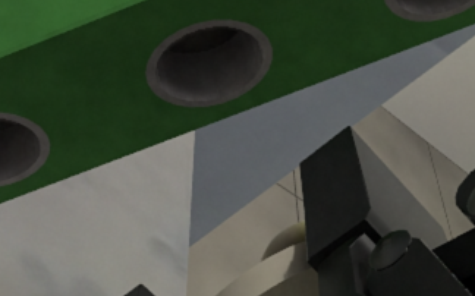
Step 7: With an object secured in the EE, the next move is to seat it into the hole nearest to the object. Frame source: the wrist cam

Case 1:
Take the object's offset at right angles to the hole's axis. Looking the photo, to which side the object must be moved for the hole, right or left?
Left
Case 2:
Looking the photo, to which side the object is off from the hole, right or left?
Right
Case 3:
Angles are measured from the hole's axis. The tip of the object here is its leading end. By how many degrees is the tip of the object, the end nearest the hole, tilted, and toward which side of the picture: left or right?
8° to the left
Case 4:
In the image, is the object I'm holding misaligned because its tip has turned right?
No
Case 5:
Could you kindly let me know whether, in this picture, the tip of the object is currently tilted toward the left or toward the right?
The tip is tilted toward the left.
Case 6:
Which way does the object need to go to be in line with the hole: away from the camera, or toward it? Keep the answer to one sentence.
It needs to go toward the camera.
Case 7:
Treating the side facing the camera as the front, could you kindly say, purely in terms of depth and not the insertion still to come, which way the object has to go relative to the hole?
Toward the front
